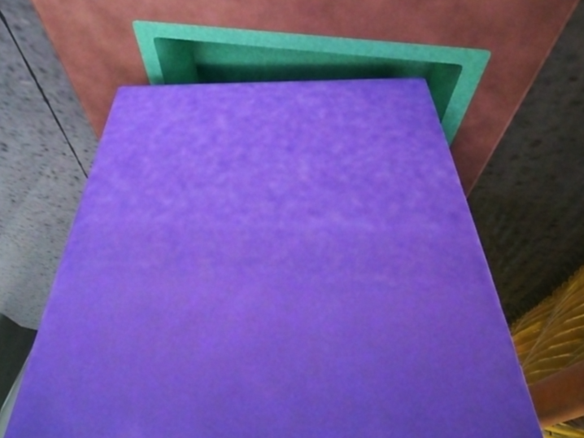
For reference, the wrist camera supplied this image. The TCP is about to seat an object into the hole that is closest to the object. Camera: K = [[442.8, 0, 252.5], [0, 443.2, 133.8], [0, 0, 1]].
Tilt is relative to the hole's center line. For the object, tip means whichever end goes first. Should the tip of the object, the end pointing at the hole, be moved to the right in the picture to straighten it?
Yes
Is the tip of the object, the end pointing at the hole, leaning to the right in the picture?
No
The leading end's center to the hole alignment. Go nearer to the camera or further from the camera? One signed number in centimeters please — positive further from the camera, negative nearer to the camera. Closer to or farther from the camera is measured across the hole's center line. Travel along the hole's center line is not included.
-0.4
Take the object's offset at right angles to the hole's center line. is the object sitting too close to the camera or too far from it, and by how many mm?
too far from the camera, 4 mm
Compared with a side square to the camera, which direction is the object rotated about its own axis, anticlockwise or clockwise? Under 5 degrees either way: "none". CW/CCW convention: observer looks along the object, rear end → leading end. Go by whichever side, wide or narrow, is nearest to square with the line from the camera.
none
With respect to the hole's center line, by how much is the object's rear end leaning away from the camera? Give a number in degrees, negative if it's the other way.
-1
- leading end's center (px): [272, 170]
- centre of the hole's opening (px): [295, 148]
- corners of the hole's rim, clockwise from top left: [151, 36], [464, 64], [398, 229], [195, 198]
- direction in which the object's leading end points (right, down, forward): [0.03, -0.76, 0.65]
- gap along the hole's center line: 0.5 cm
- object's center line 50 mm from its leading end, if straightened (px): [220, 404]
